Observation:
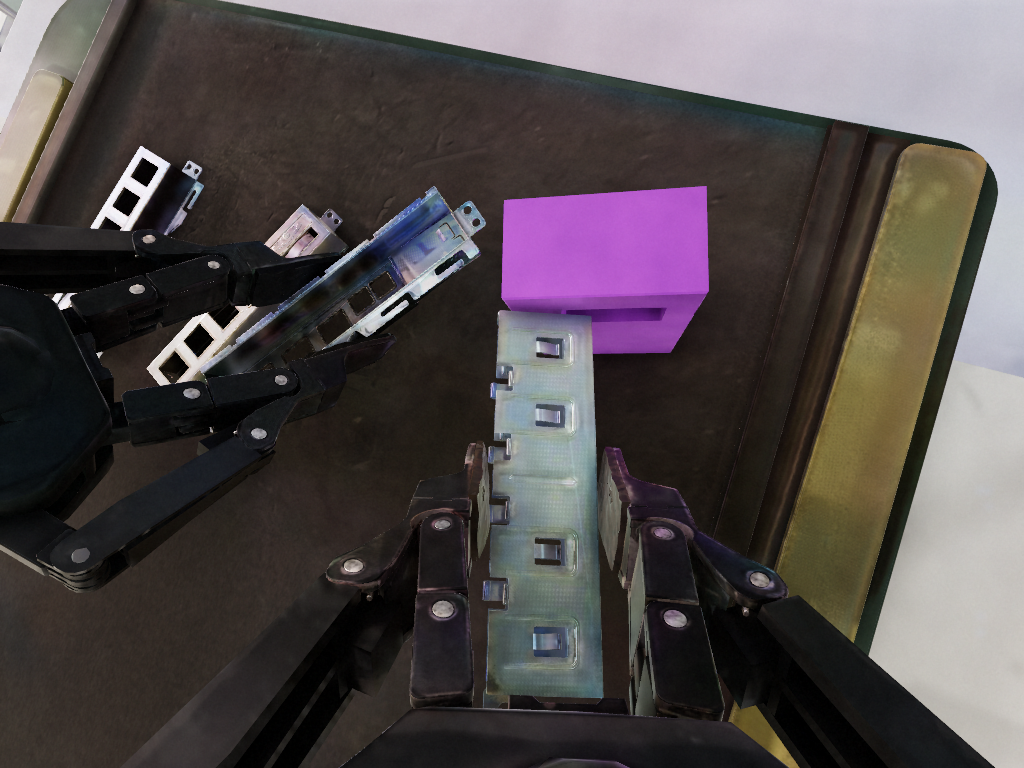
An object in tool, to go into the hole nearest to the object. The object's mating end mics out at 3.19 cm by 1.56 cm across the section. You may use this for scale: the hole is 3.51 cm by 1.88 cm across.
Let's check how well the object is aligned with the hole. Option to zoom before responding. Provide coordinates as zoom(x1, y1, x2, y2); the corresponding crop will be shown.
zoom(320, 280, 730, 690)
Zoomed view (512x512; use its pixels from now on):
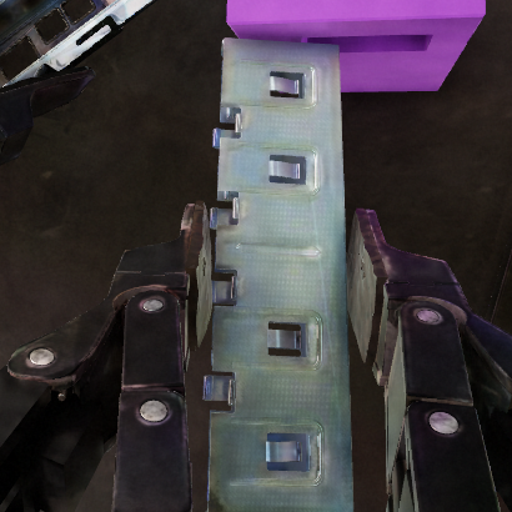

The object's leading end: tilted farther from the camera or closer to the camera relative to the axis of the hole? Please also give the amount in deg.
Farther, 12°

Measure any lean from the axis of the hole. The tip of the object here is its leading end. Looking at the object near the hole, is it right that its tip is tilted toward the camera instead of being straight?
No

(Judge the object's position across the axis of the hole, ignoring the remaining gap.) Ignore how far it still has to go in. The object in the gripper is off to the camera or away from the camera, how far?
To the camera, 3.6 mm.

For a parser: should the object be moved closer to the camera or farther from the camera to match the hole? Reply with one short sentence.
It should be moved farther from the camera.

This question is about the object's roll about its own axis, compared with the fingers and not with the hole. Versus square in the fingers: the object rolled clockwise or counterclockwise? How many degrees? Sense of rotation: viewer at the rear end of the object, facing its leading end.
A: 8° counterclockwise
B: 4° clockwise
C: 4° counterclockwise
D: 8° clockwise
B

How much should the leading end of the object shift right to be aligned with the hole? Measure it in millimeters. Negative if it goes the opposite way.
24.2

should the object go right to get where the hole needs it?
yes

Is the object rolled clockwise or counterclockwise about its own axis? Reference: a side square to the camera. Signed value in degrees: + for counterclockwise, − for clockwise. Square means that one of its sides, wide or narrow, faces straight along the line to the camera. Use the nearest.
-6

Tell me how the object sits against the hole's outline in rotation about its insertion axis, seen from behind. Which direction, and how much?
Clockwise, 14 degrees

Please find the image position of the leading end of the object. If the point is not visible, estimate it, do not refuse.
(278, 48)

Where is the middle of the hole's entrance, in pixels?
(365, 44)

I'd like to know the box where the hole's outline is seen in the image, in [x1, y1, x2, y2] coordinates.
[299, 33, 433, 53]

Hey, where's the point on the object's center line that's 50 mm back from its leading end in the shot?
(274, 226)

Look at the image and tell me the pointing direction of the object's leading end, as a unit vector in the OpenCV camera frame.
[0.04, -0.95, 0.32]

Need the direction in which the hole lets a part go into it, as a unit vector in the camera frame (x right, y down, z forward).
[0.02, -0.99, 0.11]

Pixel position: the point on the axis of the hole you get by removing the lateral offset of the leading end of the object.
(365, 50)

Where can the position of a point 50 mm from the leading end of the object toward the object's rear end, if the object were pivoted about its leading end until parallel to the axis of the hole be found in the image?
(275, 229)

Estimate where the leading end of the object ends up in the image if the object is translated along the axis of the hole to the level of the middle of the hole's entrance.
(278, 41)

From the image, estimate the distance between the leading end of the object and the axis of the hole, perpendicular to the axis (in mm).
24.5 mm
